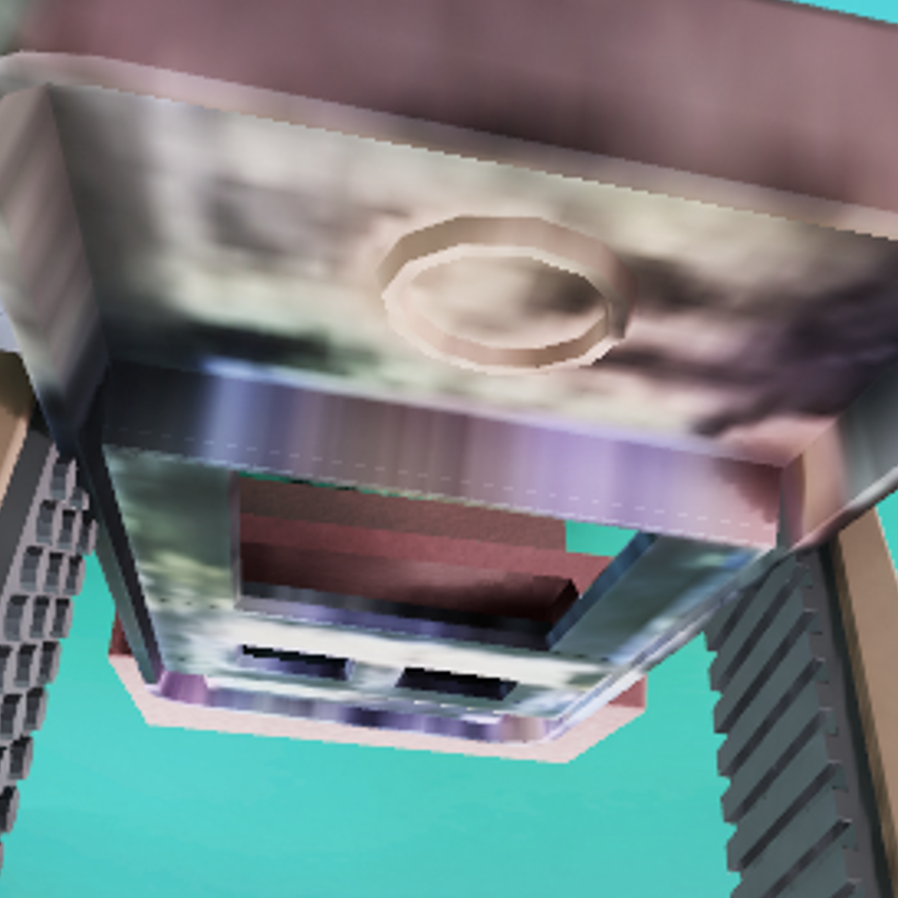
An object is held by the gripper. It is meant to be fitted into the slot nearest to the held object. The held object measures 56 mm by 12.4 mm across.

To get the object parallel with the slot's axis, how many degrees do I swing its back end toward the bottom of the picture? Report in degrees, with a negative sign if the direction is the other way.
+0.8
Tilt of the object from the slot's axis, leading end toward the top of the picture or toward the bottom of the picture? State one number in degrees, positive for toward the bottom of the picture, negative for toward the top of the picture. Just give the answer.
+0.8
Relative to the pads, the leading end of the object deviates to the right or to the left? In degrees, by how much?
0.0°
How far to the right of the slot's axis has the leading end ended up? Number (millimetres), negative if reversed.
-5
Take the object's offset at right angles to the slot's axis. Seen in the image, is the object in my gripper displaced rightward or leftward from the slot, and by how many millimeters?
Leftward, 5 mm
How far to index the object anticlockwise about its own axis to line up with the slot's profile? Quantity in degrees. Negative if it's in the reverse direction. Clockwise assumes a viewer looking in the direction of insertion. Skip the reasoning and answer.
+1.3
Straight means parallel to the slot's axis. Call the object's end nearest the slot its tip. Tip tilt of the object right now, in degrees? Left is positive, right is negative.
+1.6°
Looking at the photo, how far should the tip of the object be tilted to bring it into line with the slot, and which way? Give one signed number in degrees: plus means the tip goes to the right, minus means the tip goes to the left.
1.6°
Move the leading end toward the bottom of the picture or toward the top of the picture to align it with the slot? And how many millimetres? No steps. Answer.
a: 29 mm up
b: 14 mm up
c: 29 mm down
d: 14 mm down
b
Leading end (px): [356, 686]
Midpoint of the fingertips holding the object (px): [433, 481]
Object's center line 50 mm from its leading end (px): [395, 583]
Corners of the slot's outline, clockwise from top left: [206, 537], [579, 579], [575, 662], [193, 622]
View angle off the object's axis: 13.2°
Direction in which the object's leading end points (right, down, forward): [-0.18, 0.31, 0.93]
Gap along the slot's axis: 2 mm
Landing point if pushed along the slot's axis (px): [355, 689]
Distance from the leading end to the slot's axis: 15 mm
